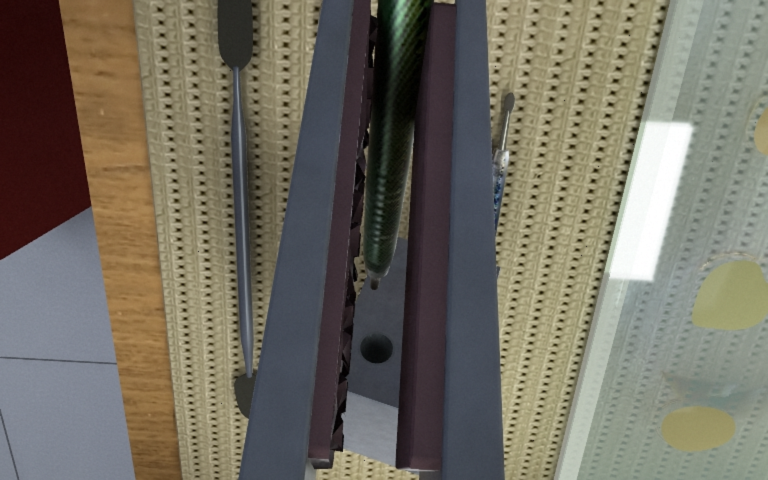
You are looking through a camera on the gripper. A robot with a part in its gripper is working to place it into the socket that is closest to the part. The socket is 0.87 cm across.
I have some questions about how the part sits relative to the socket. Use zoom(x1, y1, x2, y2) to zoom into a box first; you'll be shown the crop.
zoom(240, 220, 460, 440)
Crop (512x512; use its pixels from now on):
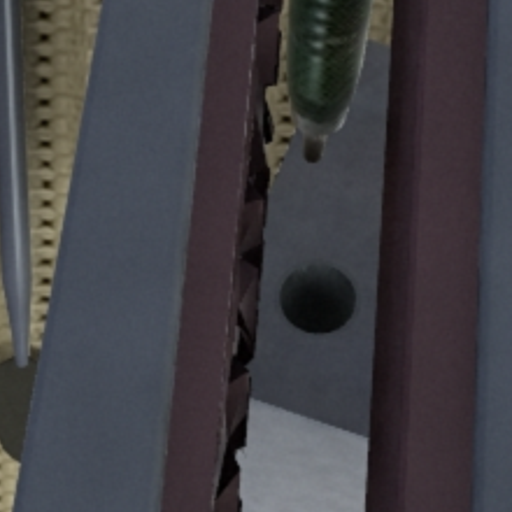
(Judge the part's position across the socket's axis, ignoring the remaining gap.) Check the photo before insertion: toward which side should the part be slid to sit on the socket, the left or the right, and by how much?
The right, 1.5 mm
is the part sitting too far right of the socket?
no
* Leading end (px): [312, 157]
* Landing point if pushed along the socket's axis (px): [303, 314]
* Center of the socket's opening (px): [317, 298]
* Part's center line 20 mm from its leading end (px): [324, 34]
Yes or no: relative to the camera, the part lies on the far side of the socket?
No
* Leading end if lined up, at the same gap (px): [330, 139]
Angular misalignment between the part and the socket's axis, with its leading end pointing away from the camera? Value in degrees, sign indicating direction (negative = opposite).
1
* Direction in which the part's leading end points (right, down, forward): [-0.06, 0.57, 0.82]
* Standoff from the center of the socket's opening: 34.0 mm
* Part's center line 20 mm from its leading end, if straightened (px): [320, 31]
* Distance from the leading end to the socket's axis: 2.6 mm
